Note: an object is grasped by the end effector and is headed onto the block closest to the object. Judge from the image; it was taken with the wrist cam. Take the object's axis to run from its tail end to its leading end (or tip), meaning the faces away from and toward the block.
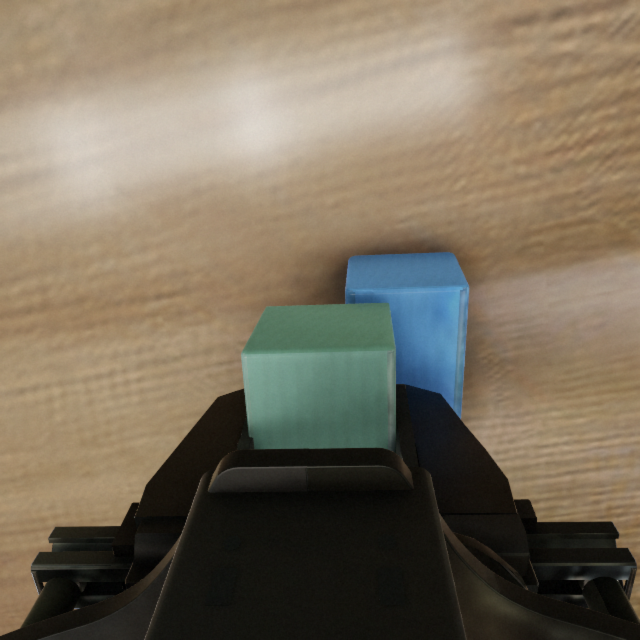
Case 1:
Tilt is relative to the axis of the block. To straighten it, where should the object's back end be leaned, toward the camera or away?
It should be leaned away from the camera.
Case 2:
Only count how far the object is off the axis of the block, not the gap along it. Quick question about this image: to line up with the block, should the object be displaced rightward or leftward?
It should be displaced rightward.
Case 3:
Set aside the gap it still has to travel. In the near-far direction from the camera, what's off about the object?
It's too far from the camera.
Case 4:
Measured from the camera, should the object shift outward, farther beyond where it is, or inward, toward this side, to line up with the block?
Inward
